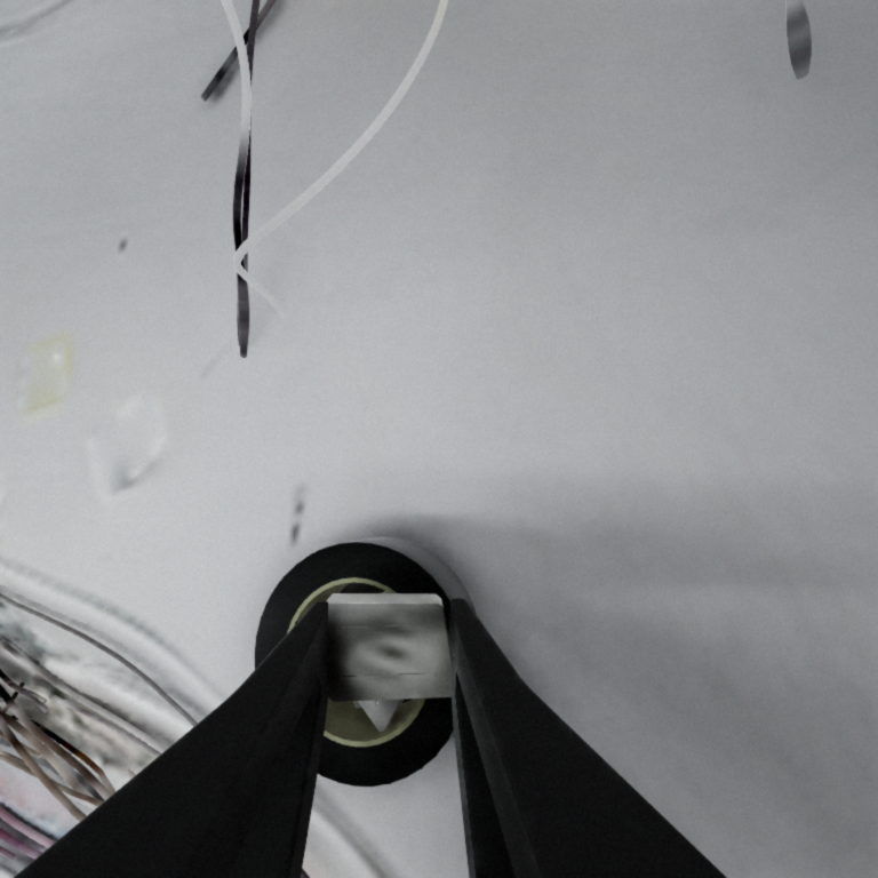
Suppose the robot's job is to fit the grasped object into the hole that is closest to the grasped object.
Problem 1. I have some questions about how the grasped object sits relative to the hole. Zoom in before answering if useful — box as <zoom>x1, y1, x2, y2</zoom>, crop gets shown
<zoom>290, 360, 740, 810</zoom>
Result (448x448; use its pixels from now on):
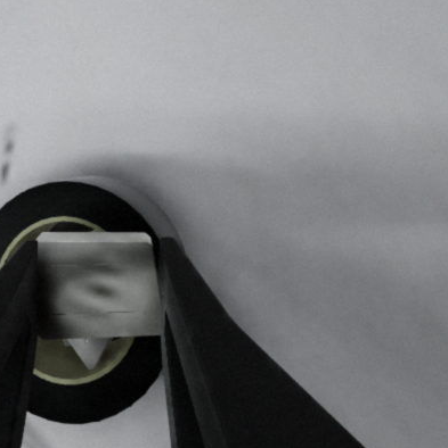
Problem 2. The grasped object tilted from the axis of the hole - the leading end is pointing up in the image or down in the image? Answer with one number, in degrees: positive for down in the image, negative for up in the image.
-3
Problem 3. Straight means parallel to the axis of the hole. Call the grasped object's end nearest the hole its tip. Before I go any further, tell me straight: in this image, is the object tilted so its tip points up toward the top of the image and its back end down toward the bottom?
Yes
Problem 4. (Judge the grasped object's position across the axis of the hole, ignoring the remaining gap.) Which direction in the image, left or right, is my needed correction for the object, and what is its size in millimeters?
Left, 11.7 mm
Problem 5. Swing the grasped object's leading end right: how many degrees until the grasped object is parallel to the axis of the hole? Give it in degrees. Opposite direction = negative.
+17
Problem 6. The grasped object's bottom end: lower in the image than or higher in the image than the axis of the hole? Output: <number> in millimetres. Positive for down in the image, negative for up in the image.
-7.7
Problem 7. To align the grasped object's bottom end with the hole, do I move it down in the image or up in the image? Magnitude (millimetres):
Down, 7.7 mm
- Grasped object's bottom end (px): (101, 275)
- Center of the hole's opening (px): (63, 298)
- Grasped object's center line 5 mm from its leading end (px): (100, 282)
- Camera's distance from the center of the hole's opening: 12.6 cm
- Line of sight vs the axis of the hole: 29°
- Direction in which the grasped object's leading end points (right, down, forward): [-0.07, 0.10, 0.99]
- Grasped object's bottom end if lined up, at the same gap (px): (54, 306)
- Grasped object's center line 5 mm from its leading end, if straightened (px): (93, 281)
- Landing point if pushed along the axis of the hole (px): (108, 268)
